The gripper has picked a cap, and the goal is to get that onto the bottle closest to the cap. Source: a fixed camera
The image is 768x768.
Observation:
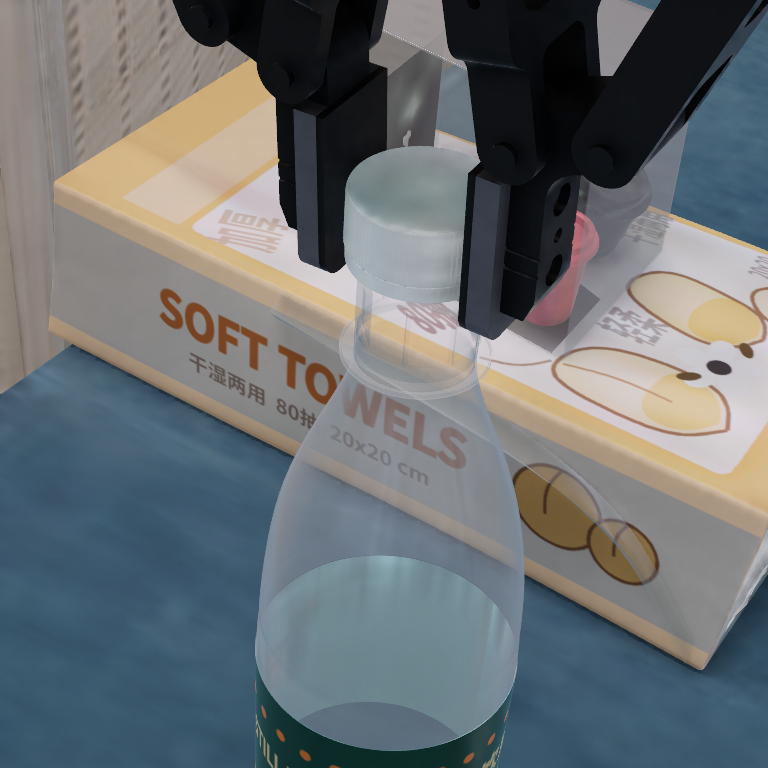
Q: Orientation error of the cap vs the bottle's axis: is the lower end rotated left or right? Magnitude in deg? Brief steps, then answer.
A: Lower end at (422, 257)
10 mm back along its center line: (425, 215)
If it were straight, that would be at (426, 215)
The difference has a component of 0.8 px left
At about 5.18 px/mm, that's 0.8 / 5.18 = 0.2 mm
Its back end leans asin(0.2 / 10) = 1° that way, so its lower end points right
So: 1 deg right
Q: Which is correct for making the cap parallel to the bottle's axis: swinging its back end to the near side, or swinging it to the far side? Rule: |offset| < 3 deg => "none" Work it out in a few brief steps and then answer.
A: Lower end at (422, 257)
10 mm back along its center line: (425, 215)
If it were straight, that would be at (426, 215)
The difference has a component of 0.4 px to the near side
At about 2.81 px/mm, that's 0.4 / 2.81 = 0.1 mm
Its back end leans asin(0.1 / 10) = 1° that way, so its lower end points to the far side
So: none
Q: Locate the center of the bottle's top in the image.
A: (422, 277)
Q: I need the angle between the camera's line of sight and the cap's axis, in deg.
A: 55
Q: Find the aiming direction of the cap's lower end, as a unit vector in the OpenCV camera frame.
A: [-0.05, 0.77, 0.63]
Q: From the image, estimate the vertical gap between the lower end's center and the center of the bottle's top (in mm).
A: 2.9
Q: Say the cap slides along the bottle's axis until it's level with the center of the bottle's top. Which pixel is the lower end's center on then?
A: (420, 270)
